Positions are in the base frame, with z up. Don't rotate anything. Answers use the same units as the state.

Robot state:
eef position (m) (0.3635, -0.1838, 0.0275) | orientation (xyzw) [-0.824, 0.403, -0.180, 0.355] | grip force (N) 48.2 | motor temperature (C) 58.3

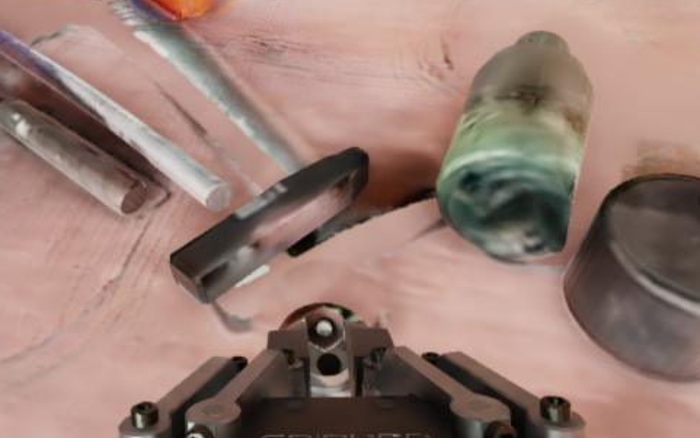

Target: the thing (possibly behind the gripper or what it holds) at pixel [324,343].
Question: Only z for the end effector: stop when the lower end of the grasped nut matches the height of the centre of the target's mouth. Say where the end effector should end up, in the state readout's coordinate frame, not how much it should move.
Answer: (0.3635, -0.1838, 0.0239)
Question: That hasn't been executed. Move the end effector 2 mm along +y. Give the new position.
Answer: (0.3635, -0.1818, 0.0275)
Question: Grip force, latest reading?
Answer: 48.2 N
